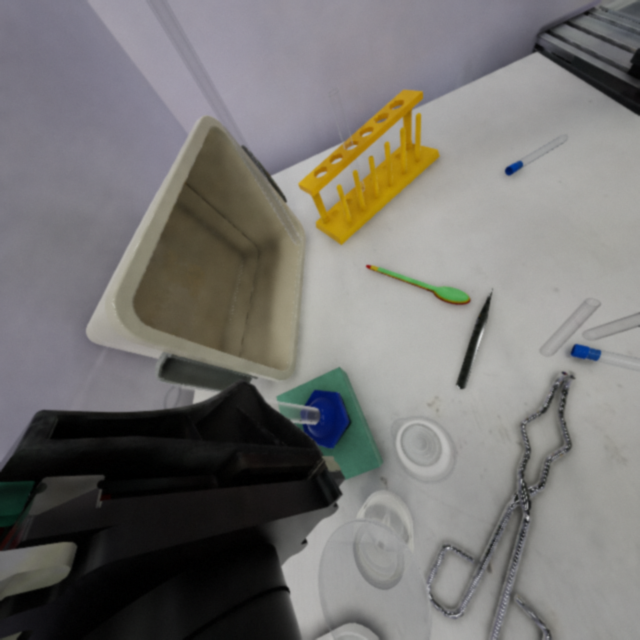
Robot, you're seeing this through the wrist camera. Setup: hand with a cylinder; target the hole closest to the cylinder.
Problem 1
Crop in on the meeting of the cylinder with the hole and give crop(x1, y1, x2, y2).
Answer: crop(100, 250, 440, 590)
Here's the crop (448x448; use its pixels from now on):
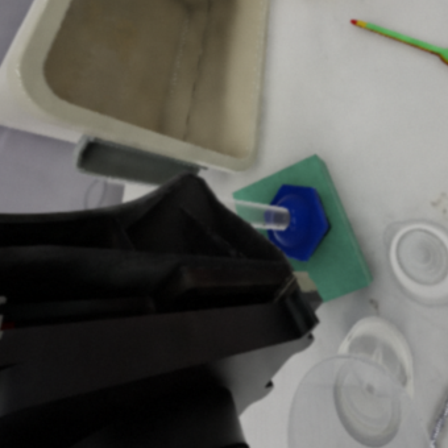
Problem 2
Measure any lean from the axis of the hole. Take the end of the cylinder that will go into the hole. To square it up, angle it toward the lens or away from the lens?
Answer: Away from the lens
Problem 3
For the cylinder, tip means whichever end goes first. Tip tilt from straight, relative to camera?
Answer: 15° toward the camera.
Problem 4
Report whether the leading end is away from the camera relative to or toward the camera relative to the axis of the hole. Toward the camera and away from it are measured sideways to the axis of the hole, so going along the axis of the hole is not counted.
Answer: toward
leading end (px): x=295, y=220
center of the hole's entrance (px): x=295, y=220
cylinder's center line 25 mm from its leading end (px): x=276, y=217
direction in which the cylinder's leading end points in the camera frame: [0.58, 0.38, 0.72]
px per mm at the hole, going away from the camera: 1.1
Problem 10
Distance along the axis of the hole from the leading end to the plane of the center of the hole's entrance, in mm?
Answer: Unclear at this size: probably 7 to 35 mm. A closer look would help.
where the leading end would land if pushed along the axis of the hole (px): x=303, y=221
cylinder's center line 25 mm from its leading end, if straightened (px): x=284, y=218
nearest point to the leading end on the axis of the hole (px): x=288, y=219
